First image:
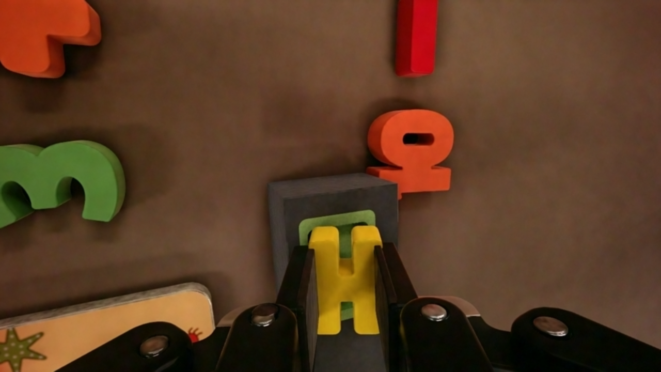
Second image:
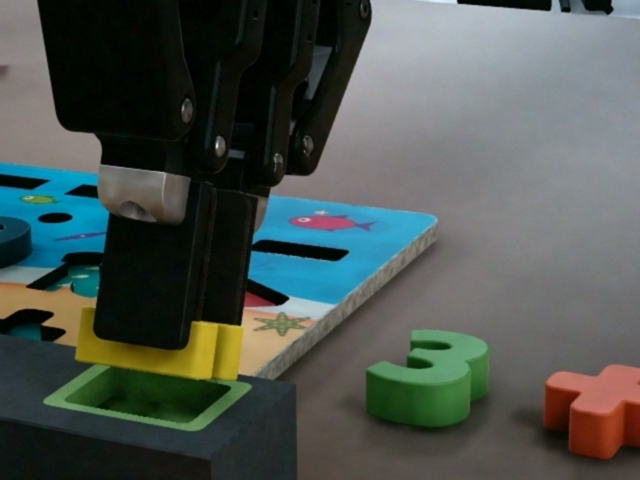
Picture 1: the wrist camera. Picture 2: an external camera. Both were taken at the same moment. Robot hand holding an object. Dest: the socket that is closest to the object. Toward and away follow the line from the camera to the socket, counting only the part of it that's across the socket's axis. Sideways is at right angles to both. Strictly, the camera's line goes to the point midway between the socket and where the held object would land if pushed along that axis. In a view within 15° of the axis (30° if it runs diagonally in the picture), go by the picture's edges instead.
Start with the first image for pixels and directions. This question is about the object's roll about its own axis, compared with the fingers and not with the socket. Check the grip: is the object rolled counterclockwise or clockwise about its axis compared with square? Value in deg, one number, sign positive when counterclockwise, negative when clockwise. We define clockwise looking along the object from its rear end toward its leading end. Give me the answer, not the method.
-2
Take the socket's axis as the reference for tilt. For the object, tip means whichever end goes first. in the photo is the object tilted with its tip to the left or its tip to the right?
right
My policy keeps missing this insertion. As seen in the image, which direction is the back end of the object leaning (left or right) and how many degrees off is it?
Left, 18 degrees
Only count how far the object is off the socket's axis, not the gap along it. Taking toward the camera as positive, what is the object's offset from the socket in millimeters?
1.9 mm
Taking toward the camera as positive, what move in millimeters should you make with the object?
-1.9 mm
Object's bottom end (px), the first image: (346,270)
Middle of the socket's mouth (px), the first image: (340,269)
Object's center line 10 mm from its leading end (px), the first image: (346,284)
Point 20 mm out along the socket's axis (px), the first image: (365,294)
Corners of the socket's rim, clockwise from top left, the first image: (307,230), (368,220), (370,303), (312,317)
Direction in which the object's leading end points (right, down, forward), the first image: [0.03, -0.21, 0.98]
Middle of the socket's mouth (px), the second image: (148,393)
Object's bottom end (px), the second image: (156,371)
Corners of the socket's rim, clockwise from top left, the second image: (60,401), (112,365), (234,386), (187,424)
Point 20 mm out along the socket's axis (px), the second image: (144,312)
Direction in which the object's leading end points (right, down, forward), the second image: [-0.13, 0.99, -0.04]
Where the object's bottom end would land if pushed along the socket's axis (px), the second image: (157,394)
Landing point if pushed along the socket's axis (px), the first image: (339,263)
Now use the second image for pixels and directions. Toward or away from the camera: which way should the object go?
Away from the camera
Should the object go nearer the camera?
No
